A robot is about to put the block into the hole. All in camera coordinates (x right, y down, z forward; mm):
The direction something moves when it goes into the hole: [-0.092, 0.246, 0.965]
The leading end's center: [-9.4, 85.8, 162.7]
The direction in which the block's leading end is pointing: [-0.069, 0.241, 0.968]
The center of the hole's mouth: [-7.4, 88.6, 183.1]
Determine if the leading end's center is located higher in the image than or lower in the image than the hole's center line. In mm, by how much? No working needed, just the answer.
lower, 2.3 mm
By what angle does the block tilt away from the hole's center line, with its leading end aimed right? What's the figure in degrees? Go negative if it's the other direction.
+1
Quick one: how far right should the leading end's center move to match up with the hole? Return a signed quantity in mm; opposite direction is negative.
+3.9
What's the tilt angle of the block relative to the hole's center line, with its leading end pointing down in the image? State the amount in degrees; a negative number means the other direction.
0
